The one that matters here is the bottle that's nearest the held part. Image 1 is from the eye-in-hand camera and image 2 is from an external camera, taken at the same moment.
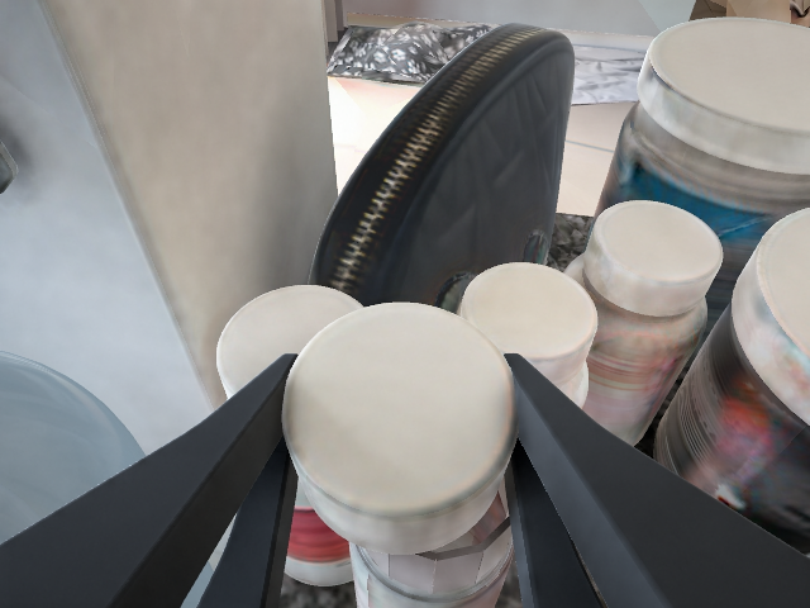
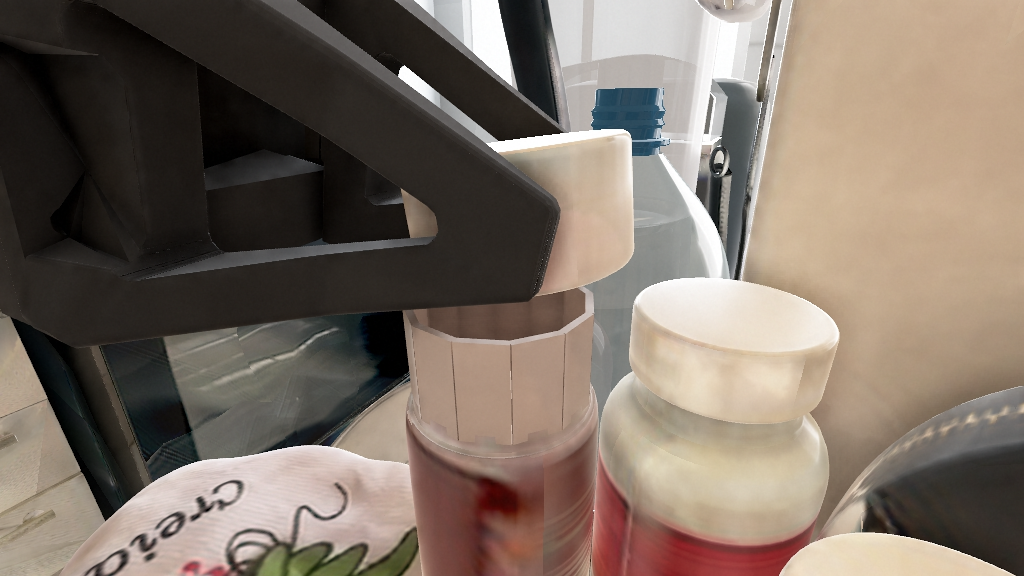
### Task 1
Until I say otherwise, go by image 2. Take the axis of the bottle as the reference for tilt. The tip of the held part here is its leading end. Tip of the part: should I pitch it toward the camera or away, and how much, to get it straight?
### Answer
Away, 2.6°

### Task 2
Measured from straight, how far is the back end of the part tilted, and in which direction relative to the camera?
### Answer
2.6°, away from the camera

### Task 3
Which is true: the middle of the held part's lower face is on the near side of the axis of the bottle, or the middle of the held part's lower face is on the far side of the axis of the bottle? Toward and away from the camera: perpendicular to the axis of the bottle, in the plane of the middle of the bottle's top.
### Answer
far side

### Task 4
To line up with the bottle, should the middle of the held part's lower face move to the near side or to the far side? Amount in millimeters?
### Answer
near side, 6.0 mm

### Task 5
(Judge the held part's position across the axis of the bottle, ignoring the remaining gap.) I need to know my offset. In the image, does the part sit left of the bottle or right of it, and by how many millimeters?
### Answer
Right of it, 4.8 mm

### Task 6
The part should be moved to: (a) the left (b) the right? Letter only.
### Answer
a

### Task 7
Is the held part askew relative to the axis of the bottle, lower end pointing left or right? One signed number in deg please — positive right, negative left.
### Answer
+6.0

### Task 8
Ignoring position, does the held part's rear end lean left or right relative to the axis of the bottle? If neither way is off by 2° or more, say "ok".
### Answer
left
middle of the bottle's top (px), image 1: [438, 471]
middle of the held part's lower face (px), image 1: [401, 448]
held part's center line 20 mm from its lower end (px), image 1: [400, 401]
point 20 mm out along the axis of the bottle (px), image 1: [443, 417]
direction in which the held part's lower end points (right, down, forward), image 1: [0.00, 0.59, 0.81]
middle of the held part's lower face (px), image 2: [524, 263]
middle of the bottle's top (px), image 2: [499, 298]
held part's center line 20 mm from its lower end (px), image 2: [512, 153]
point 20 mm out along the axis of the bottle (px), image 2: [496, 186]
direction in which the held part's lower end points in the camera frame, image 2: [0.12, 0.94, 0.33]
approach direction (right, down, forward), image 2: [0.01, 0.93, 0.38]
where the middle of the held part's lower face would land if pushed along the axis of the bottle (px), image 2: [525, 285]
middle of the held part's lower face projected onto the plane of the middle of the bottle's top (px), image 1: [401, 460]

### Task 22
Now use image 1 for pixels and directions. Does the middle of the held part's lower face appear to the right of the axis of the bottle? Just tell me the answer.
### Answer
no
